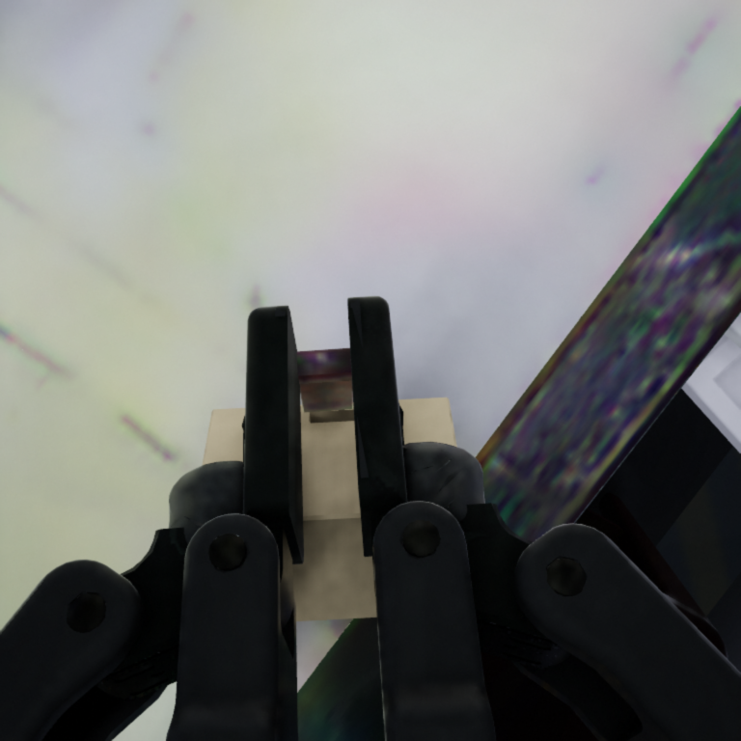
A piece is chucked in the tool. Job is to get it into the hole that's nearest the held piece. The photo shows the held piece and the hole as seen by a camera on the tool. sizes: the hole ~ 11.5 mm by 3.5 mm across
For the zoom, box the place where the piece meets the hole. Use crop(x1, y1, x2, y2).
crop(190, 260, 410, 480)
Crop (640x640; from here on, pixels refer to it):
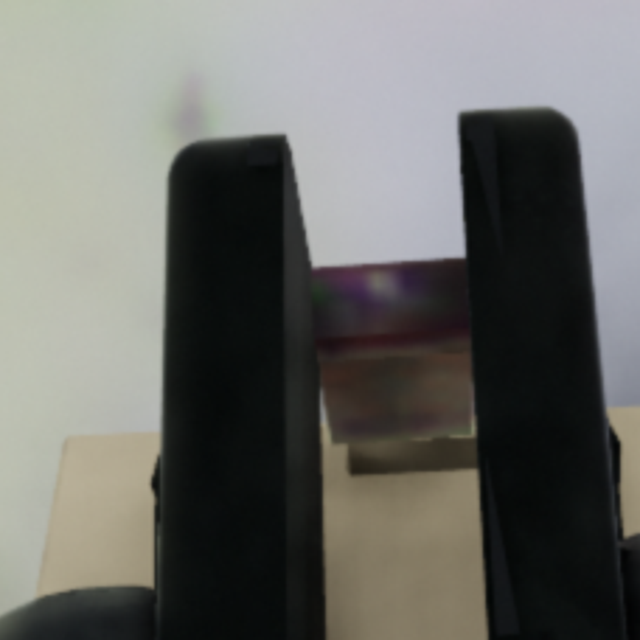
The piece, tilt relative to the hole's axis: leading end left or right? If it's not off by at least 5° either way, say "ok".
ok
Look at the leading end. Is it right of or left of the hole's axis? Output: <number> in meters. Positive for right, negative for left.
-0.0017
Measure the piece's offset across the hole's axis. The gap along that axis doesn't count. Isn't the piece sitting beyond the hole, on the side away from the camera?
No
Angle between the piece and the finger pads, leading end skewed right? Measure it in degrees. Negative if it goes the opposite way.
-2
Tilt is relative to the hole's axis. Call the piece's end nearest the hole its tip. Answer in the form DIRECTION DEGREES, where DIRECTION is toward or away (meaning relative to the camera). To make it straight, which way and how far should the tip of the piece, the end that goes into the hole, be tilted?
toward 24
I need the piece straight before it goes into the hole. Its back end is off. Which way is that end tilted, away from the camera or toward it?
Toward the camera.
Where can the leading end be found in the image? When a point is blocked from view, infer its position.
(401, 428)
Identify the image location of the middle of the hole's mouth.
(427, 455)
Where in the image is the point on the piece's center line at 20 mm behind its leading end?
(389, 289)
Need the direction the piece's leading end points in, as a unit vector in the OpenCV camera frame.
[-0.01, 0.47, 0.88]
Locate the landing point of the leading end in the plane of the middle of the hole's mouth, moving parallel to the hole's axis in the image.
(405, 477)
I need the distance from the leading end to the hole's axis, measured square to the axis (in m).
0.0027 m
